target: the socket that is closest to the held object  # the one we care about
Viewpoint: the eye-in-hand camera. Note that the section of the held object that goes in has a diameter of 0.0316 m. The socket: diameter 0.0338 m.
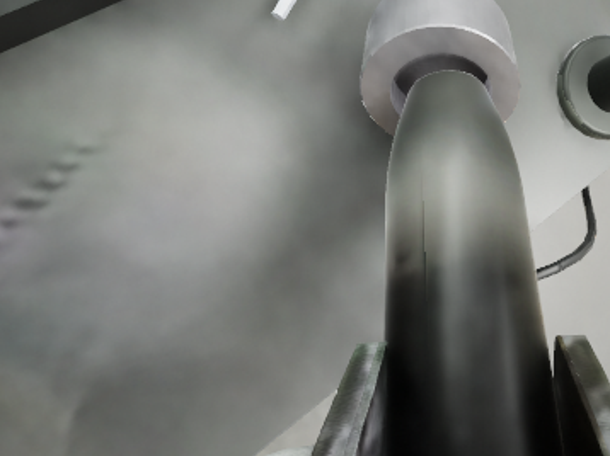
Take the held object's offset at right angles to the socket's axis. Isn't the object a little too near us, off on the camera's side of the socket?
Yes
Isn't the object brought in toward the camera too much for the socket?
Yes
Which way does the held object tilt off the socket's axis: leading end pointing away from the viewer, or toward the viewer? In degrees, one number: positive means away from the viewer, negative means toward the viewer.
-11
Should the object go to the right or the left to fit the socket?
It should go to the left.
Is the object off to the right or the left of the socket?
It's off to the right.
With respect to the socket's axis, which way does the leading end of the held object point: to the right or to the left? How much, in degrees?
1° left
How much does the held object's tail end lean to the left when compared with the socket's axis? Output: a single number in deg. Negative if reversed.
-1
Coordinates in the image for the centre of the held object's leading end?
[447, 93]
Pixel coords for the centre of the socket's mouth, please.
[441, 96]
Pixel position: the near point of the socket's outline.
[439, 53]
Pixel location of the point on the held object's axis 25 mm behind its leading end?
[452, 161]
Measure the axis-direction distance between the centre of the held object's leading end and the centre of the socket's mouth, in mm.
2.7
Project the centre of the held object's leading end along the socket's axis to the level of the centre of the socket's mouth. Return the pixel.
[447, 87]
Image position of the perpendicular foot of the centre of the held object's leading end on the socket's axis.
[441, 101]
